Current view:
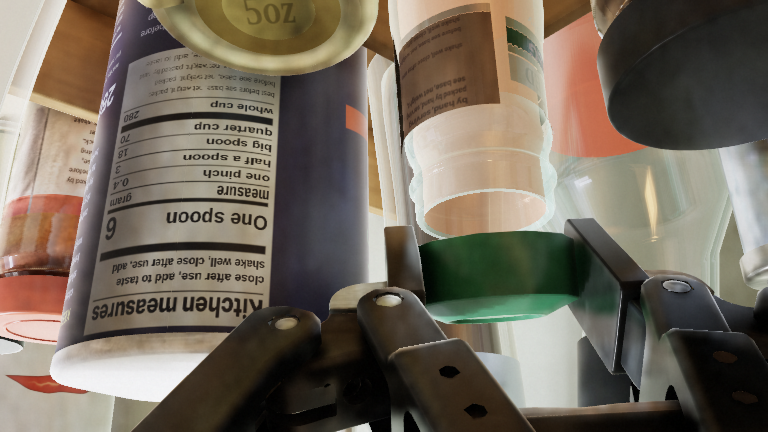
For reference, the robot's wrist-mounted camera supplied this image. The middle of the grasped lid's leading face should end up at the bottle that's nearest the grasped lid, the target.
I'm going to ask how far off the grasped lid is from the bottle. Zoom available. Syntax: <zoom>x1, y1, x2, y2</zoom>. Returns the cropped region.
<zoom>360, 130, 620, 390</zoom>
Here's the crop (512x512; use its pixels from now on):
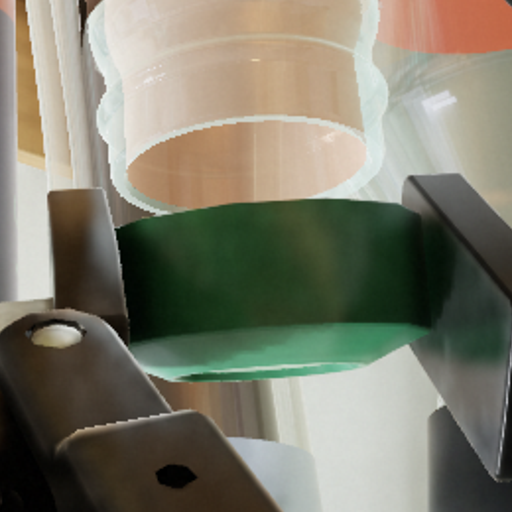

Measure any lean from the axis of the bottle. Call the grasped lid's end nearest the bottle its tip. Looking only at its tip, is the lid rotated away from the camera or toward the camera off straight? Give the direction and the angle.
Toward the camera, 10°

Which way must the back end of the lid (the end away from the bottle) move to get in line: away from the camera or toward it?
Toward it

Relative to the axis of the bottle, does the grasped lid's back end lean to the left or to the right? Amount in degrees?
0 degrees

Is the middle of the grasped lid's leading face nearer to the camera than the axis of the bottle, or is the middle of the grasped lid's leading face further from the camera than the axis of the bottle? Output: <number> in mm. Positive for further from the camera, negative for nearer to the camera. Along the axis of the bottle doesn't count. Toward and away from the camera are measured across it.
+0.3

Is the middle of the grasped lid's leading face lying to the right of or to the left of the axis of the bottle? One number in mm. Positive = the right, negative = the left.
+0.1
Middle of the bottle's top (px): (246, 174)
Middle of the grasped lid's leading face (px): (252, 232)
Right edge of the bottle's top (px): (386, 161)
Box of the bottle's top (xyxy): [111, 115, 385, 222]
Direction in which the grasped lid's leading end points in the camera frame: [-0.06, -0.97, 0.23]
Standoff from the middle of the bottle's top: 7.9 mm
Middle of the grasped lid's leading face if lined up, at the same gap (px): (251, 232)
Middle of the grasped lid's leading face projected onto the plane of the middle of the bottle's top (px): (247, 174)
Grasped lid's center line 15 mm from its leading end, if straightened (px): (263, 348)
